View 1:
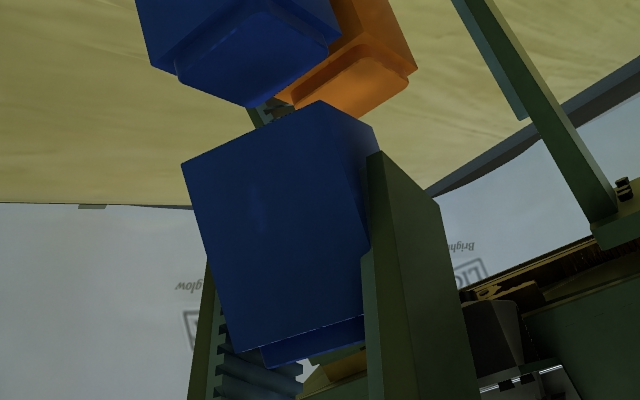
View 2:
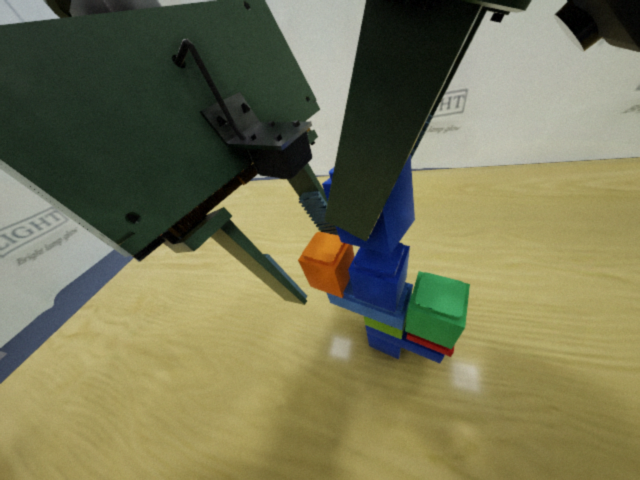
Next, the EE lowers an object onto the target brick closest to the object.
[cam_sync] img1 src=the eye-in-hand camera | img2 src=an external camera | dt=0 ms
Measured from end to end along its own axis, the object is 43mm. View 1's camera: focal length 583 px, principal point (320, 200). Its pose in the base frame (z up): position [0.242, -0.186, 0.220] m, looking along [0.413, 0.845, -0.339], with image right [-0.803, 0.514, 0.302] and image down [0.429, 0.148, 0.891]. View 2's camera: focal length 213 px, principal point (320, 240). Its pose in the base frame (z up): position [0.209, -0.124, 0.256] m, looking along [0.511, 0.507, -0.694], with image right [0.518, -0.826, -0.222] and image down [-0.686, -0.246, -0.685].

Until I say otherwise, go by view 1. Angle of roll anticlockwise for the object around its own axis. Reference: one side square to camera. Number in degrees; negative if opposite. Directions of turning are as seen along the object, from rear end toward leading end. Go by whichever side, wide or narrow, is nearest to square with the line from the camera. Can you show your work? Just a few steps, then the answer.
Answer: Across its leading end, its midline runs from (221, 170) to (349, 114)
Square to the camera, that would run from (211, 166) to (353, 120)
So it's rolled about 22° anticlockwise
=> 22
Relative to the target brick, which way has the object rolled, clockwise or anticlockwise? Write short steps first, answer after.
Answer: Across its leading end, its midline runs from (221, 170) to (349, 114)
Matched to the target brick, that would run from (228, 171) to (344, 112)
So it's rolled about 9° clockwise
=> clockwise
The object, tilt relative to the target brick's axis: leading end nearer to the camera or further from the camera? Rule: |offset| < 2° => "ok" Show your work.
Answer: If it were straight, the object would be seen about 64° from end-on
It's seen about 74° from end-on
Its rear end leans 74 - 64 = 10° further from the camera, so its leading end points nearer to the camera
=> nearer
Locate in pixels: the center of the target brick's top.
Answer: (256, 66)
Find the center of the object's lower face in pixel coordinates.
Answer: (282, 143)
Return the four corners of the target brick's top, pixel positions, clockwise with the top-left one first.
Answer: (170, 81), (262, 7), (335, 53), (252, 112)
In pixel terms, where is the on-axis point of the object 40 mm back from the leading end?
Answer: (341, 324)
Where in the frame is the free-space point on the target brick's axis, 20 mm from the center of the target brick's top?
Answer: (281, 142)
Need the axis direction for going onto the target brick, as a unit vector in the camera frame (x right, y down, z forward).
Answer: [-0.30, -0.89, 0.34]
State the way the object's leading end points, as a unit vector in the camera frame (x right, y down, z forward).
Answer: [-0.31, -0.94, 0.16]
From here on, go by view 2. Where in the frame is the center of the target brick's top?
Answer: (379, 253)
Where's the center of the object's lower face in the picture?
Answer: (377, 231)
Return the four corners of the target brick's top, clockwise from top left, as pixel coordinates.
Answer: (366, 234), (405, 243), (394, 275), (351, 263)
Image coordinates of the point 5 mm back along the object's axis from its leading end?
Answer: (375, 224)
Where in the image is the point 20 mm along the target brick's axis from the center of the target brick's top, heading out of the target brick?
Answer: (378, 231)
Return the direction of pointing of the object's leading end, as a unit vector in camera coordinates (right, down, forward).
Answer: [0.30, 0.77, 0.56]
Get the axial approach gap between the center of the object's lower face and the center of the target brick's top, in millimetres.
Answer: 20.0 mm
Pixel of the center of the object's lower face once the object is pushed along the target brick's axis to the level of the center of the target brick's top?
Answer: (378, 252)
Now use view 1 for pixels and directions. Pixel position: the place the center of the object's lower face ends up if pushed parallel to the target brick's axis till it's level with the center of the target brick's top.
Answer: (258, 67)
